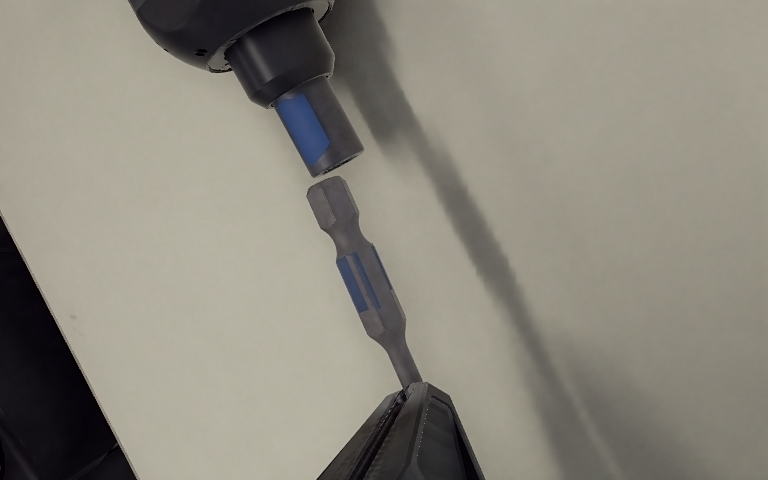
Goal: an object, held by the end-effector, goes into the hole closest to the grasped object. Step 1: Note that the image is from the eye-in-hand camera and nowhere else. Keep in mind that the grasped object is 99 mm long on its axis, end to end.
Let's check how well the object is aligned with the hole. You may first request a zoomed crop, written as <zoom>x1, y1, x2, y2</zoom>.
<zoom>210, 100, 440, 330</zoom>
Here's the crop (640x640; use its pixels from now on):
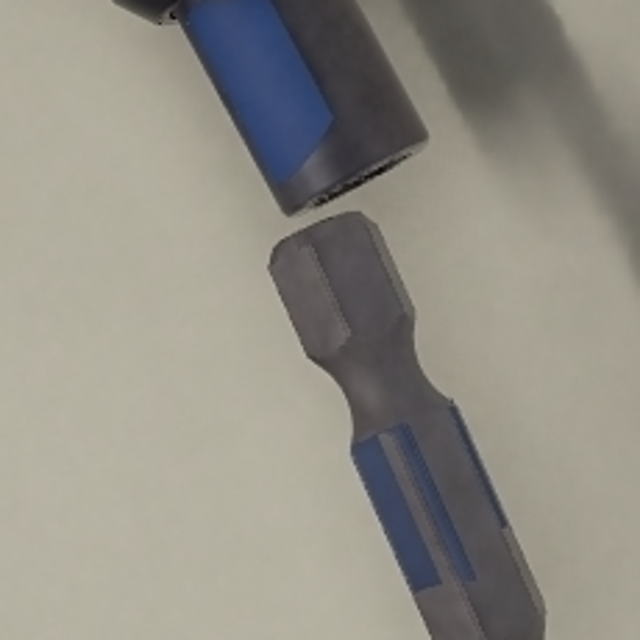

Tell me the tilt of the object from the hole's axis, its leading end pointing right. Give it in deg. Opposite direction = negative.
5

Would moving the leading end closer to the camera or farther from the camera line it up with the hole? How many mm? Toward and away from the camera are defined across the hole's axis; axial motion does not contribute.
Hard to tell from this view: probably between 2 mm closer and 11 mm farther. I'd look again from closer, or from another side.

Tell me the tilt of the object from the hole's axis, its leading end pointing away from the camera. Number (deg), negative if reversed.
4

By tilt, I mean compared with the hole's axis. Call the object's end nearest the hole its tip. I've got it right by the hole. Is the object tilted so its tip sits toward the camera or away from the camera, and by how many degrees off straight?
Tip away from the camera, 4°

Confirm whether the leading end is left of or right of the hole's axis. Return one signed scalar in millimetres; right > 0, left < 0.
-4

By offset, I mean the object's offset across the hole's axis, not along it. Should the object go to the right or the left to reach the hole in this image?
The right

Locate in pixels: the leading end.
(315, 228)

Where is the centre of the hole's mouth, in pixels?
(360, 180)

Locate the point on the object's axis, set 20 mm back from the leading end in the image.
(455, 545)

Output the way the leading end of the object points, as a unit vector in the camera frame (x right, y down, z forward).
[-0.40, -0.91, 0.01]

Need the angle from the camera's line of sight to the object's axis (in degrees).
83 degrees

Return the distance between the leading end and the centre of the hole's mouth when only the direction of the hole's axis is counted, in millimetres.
2 mm

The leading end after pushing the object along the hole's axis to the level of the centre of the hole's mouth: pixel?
(301, 203)

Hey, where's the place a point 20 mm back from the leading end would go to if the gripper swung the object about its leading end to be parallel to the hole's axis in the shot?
(479, 531)
